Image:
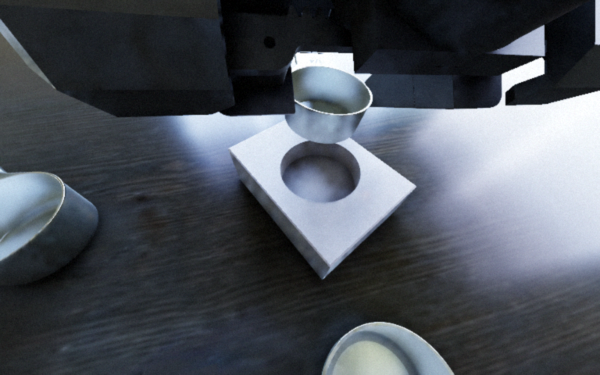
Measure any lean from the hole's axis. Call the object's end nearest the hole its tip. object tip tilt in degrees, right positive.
-6

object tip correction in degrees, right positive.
6

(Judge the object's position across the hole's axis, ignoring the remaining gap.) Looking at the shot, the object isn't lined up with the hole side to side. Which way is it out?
Left

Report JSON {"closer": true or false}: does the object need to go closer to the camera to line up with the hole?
{"closer": true}

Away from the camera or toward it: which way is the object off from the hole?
away

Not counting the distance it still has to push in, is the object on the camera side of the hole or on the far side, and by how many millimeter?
On the far side, 35 mm.

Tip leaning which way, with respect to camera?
Toward the camera.
